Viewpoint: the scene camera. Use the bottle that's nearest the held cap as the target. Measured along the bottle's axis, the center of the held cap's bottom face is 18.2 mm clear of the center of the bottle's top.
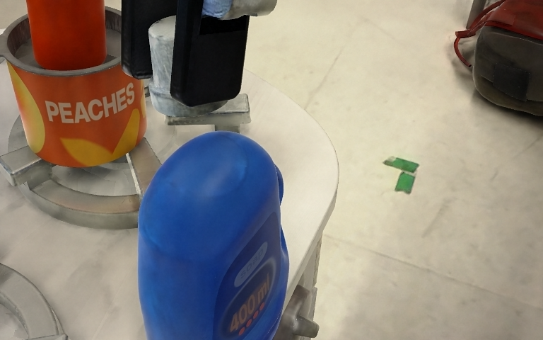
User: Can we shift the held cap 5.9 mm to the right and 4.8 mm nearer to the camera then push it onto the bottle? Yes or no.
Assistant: No. Tilt the held cap's tail end 4.3° to the right and 11.0° nearer to the camera, pivoting on its lower end. Then make that move, and guide it straight on.
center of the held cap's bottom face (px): (192, 97)
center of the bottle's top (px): (213, 148)
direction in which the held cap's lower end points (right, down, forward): [0.08, 0.82, 0.57]
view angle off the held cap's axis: 62.6°
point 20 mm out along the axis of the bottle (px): (211, 102)
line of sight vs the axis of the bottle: 46.8°
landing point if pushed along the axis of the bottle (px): (195, 140)
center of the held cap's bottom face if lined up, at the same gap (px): (211, 106)
